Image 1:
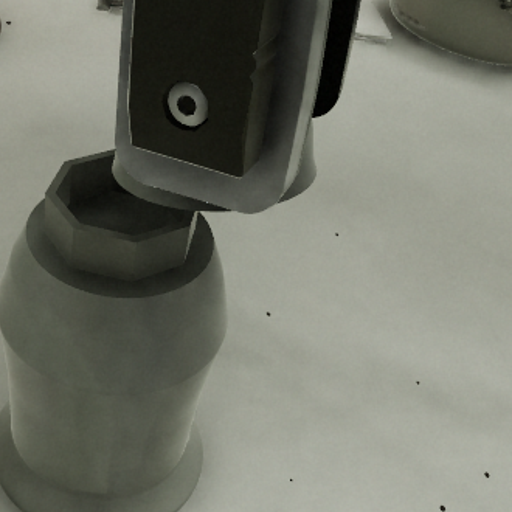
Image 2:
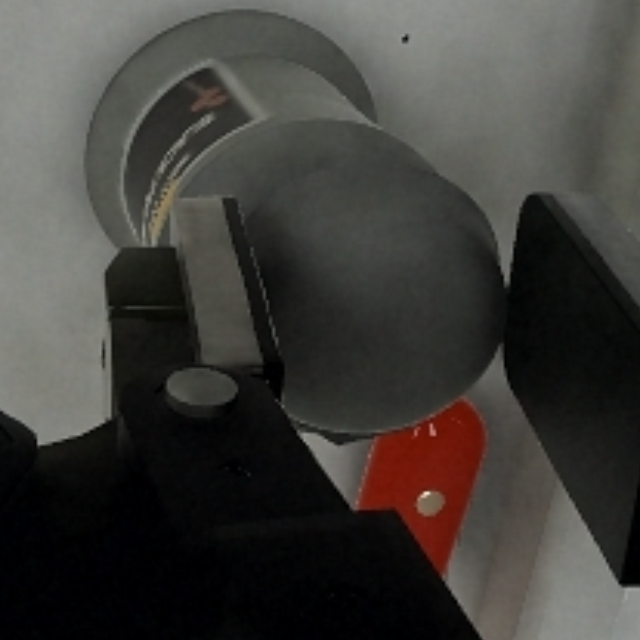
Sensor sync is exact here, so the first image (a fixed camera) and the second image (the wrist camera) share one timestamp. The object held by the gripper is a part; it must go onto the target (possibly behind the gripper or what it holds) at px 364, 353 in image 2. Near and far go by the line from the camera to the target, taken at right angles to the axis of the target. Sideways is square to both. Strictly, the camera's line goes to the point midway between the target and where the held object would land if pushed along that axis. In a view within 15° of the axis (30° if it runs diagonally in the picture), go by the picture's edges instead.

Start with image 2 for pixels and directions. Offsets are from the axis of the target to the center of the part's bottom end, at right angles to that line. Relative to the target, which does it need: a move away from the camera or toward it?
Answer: away
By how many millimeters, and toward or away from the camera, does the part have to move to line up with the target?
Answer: 12.1 mm away from the camera.
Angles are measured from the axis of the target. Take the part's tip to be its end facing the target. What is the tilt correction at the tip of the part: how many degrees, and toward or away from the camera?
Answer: 5° away from the camera
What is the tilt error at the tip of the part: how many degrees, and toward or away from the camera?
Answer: 5° toward the camera
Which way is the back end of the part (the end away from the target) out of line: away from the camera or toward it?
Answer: Away from the camera
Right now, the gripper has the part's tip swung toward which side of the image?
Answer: Right
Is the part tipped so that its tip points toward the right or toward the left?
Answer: Its tip points toward the right.
